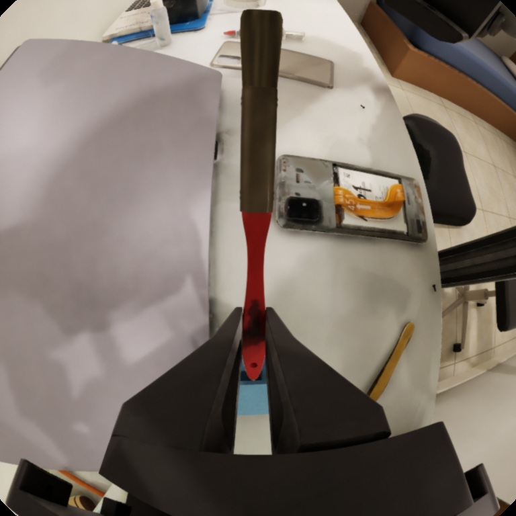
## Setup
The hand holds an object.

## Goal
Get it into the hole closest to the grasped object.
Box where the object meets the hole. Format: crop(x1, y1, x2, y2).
crop(200, 310, 300, 410)
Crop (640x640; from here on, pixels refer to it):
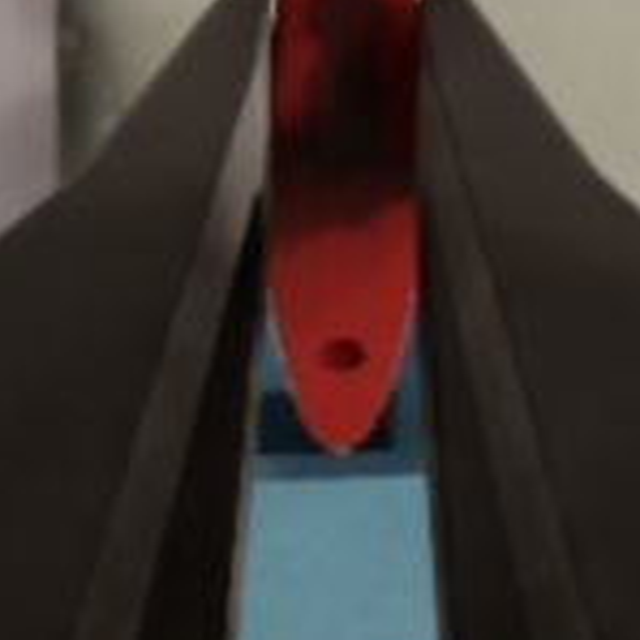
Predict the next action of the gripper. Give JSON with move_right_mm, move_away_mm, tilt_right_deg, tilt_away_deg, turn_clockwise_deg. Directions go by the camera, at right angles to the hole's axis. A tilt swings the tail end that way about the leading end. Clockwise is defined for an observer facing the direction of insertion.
{"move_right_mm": -1.8, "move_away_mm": 3.1, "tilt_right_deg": 1, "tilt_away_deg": 1, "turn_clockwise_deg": -2}
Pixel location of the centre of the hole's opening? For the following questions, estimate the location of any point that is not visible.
(319, 421)
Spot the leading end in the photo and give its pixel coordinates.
(338, 432)
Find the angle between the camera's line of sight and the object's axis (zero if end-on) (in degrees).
37
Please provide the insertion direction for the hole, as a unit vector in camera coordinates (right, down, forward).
[-0.05, 0.91, 0.41]
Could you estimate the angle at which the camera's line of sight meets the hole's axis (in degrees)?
38
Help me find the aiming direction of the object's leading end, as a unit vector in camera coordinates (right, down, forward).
[-0.02, 0.90, 0.43]
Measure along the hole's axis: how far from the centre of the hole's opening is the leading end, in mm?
2.3 mm
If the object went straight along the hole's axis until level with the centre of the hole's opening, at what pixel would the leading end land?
(337, 447)
